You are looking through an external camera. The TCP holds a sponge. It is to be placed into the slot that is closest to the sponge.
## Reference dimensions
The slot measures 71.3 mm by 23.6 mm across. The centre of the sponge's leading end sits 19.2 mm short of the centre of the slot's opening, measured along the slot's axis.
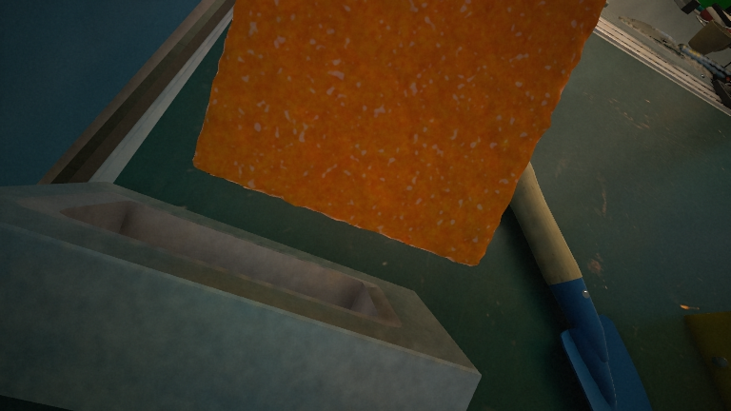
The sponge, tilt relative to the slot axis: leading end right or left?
Right
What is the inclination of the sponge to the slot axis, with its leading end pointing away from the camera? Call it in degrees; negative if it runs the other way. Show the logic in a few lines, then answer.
Leading end at (342, 214)
50 mm back along its center line: (420, 14)
If it were straight, that would be at (419, 28)
The difference has a component of 14.9 px towards the camera
At about 2.56 px/mm, that's 14.9 / 2.56 = 5.8 mm
Its rear end leans asin(5.8 / 50) = 7° that way, so its leading end points away from the camera
Final answer: 7
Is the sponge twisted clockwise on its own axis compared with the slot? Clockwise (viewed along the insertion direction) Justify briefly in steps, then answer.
Across its leading end, its midline runs from (208, 166) to (459, 256)
Matched to the slot, that would run from (206, 166) to (457, 254)
So it's rolled about 2° clockwise
Final answer: Yes
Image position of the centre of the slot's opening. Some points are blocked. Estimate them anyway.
(245, 255)
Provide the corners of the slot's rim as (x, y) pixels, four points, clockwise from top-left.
(49, 211), (127, 199), (365, 282), (380, 319)
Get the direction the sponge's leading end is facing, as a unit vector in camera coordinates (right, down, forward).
[-0.37, 0.92, 0.17]
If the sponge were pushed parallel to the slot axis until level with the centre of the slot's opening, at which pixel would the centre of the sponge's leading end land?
(314, 282)
